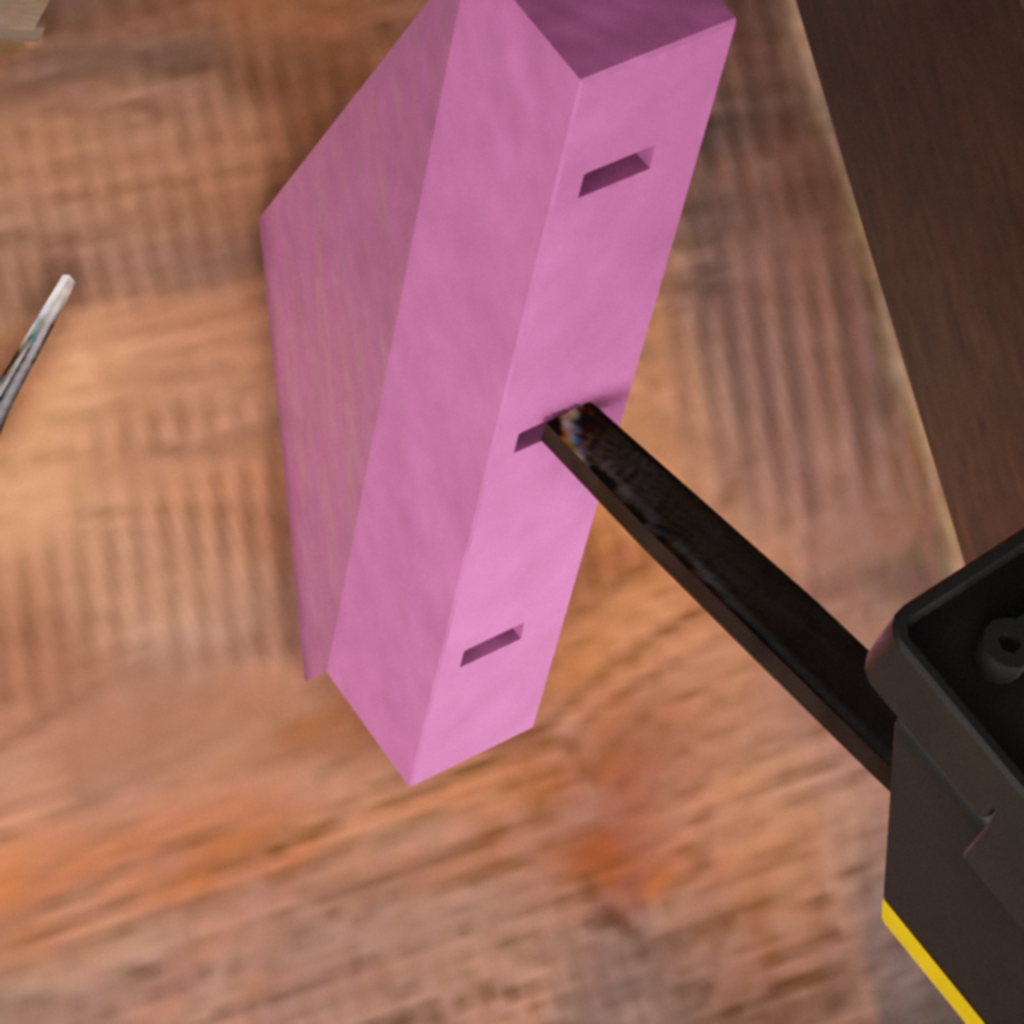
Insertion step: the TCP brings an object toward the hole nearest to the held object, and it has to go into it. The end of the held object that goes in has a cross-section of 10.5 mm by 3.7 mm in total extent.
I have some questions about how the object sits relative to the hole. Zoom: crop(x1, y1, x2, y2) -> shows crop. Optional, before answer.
crop(460, 350, 780, 670)
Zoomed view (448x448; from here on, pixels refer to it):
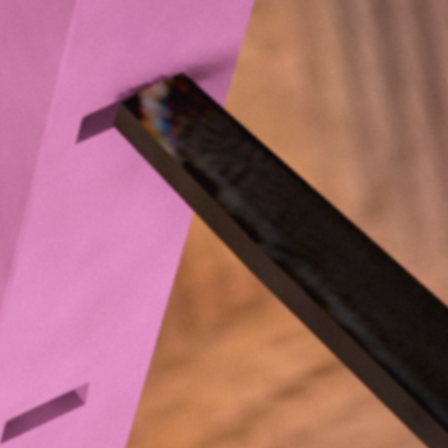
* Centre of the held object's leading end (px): [147, 98]
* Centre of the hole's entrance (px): [125, 110]
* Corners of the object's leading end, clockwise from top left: [120, 102], [183, 70], [174, 93], [111, 126]
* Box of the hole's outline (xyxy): [74, 75, 175, 145]
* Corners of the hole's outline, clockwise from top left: [82, 116], [175, 75], [167, 103], [74, 145]
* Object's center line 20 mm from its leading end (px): [279, 226]
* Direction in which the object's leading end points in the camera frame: [-0.66, -0.65, 0.38]
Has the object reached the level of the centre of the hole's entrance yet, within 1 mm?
Yes
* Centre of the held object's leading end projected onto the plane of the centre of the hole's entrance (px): [143, 92]
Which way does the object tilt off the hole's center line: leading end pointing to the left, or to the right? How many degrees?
7° left
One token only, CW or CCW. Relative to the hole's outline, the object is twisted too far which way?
CW
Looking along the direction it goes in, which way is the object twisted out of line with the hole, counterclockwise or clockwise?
It's twisted 8° clockwise out of line.
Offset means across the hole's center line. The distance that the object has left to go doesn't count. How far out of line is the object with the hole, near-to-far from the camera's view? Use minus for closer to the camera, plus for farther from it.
-0.7 mm
